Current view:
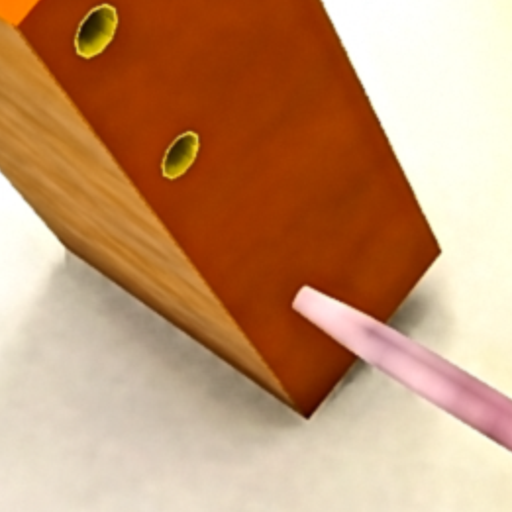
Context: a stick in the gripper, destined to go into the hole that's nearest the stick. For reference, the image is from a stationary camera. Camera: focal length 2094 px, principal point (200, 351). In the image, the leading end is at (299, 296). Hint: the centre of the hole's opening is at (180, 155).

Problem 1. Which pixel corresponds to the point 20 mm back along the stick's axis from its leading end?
(471, 401)
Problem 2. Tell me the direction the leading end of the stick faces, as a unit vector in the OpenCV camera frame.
[-0.81, -0.51, 0.29]
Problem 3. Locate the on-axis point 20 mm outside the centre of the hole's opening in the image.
(324, 249)
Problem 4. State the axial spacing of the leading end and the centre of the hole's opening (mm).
21.9 mm
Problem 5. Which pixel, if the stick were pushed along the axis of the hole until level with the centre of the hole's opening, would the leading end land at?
(142, 190)
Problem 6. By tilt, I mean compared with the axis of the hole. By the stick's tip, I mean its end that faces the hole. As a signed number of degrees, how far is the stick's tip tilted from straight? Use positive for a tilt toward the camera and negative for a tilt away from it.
+11°
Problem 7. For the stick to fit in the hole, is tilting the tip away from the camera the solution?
Yes
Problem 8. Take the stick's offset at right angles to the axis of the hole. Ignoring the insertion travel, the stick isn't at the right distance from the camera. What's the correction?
Move it farther from the camera.
